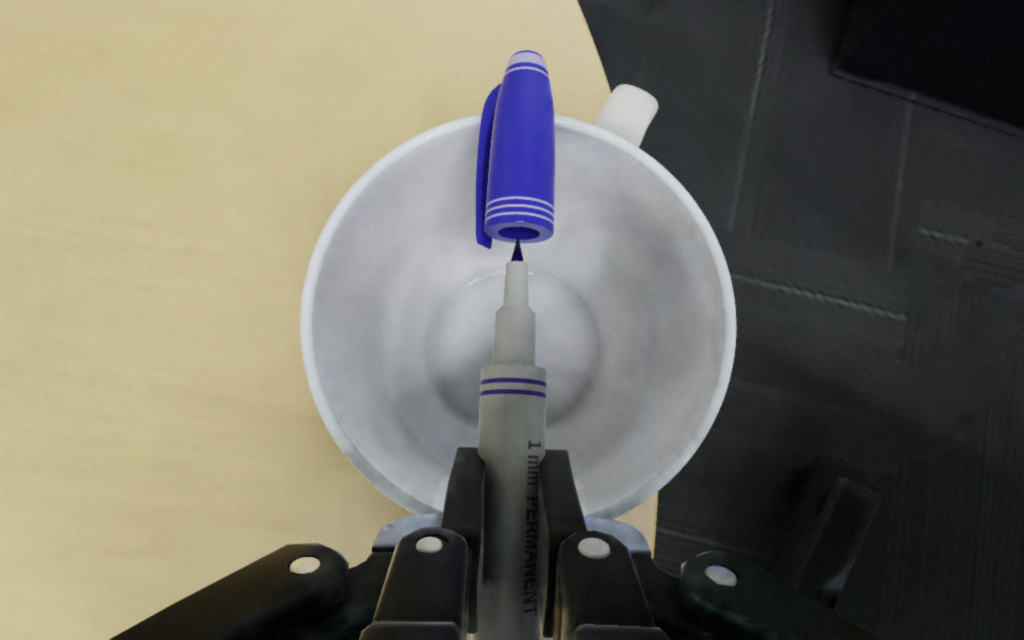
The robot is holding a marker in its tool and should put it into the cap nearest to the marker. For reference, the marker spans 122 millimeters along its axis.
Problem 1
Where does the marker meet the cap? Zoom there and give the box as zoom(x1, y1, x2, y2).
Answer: zoom(440, 210, 590, 360)
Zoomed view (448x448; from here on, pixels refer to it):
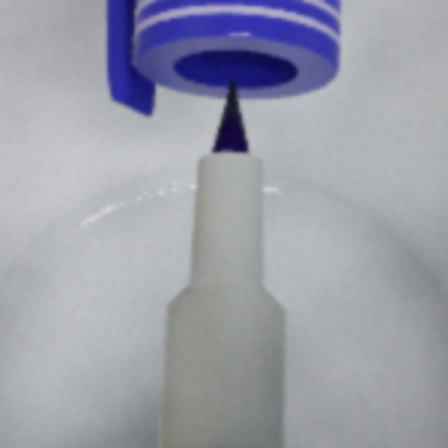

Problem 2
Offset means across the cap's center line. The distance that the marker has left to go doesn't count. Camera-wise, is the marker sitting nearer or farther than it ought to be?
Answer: nearer

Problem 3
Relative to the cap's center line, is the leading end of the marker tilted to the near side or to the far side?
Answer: far side

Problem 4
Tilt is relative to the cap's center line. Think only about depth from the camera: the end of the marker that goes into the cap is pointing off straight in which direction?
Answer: Away from the camera
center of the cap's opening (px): (235, 69)
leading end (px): (233, 75)
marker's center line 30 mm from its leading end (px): (223, 417)
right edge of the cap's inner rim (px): (298, 72)
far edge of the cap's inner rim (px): (234, 88)
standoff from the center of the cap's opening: 2 mm
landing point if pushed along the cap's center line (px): (233, 58)
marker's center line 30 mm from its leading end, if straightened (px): (217, 422)
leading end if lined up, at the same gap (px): (235, 86)
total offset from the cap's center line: 3 mm
